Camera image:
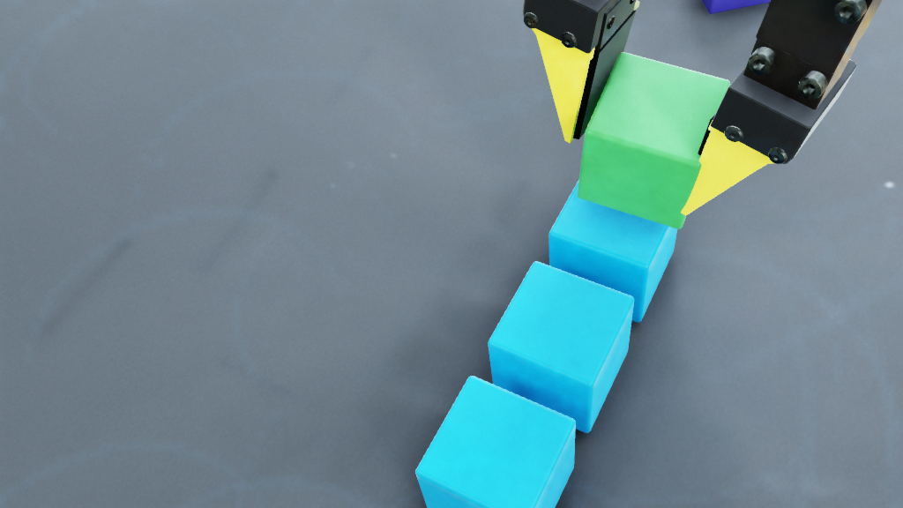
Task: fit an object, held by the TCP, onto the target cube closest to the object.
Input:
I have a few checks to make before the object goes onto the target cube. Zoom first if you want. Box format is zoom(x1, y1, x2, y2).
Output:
zoom(530, 80, 830, 380)
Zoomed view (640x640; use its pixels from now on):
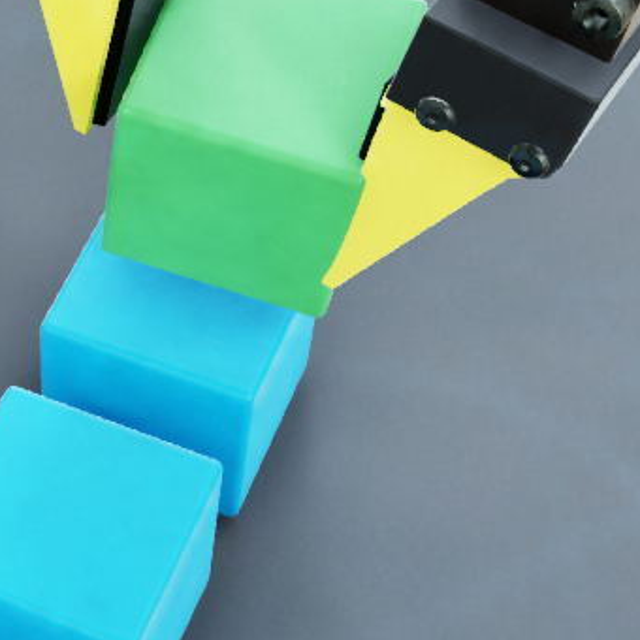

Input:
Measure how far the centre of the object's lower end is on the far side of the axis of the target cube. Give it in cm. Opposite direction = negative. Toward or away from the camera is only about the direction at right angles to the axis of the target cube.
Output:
0.8

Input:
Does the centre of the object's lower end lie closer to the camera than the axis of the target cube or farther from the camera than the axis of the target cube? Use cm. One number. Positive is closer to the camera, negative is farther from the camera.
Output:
-0.8

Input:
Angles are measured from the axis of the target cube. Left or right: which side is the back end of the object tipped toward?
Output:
Right

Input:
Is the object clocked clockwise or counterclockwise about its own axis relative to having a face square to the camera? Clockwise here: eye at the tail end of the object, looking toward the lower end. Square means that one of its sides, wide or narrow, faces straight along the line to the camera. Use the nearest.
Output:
Clockwise

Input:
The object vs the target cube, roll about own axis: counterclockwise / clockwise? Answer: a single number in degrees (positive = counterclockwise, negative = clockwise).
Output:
4

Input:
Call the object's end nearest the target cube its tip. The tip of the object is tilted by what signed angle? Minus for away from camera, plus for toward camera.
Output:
-4°

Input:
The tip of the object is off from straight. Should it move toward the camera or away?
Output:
toward

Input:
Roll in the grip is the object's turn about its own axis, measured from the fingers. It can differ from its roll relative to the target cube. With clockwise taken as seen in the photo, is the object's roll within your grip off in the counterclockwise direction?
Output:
Yes

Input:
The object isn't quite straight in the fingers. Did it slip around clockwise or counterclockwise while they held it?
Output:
It slipped around counterclockwise, 12 degrees.
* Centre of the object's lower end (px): (242, 200)
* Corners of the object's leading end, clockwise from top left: (168, 86), (382, 148), (321, 323), (97, 253)
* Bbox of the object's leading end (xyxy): [97, 86, 382, 323]
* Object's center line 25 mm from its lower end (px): (270, 78)
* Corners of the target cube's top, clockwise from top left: (124, 170), (332, 235), (252, 402), (35, 327)
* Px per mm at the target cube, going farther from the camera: 5.8
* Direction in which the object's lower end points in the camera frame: [0.05, 0.52, 0.86]
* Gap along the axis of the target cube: 0.8 cm
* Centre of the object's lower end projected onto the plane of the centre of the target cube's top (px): (237, 239)
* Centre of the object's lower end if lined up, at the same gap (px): (188, 242)
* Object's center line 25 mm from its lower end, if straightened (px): (257, 66)
